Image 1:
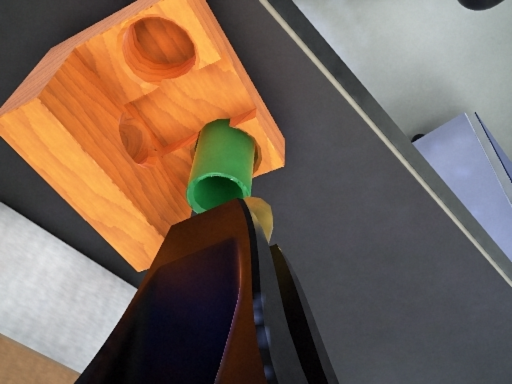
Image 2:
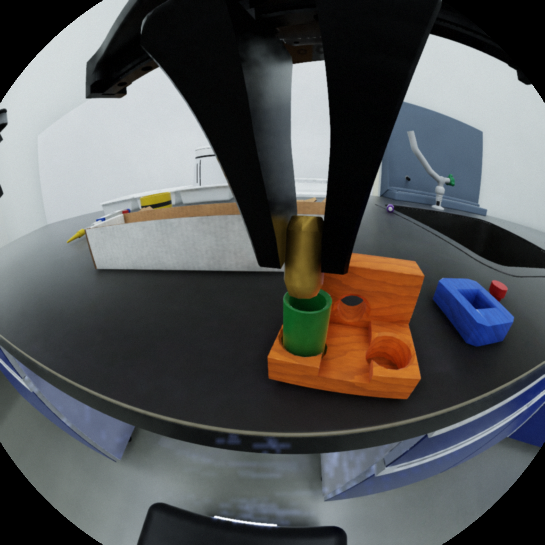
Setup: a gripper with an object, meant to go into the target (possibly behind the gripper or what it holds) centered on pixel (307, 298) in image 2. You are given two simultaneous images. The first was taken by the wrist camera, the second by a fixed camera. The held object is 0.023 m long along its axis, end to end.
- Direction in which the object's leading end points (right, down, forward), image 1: [0.24, -0.72, 0.65]
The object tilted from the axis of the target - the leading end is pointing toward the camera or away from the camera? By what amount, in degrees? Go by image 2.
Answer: Toward, 12.7°
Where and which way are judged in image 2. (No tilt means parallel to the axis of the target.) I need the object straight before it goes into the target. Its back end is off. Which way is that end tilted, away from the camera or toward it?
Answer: Away from the camera.
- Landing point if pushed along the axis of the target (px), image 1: [257, 184]
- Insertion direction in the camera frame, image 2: [0.02, 0.90, 0.44]
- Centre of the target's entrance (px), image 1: [217, 198]
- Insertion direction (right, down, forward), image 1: [0.05, -0.66, 0.75]
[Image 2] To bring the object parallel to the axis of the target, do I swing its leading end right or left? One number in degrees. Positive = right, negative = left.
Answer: 1.0
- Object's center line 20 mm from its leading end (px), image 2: [306, 226]
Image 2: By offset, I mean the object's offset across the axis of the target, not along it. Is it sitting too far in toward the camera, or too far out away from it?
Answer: Too far in toward the camera
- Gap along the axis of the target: 9.0 mm
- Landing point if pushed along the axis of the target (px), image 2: [300, 318]
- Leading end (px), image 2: [302, 294]
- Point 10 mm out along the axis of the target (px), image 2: [309, 273]
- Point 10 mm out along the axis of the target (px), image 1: [213, 223]
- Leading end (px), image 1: [255, 207]
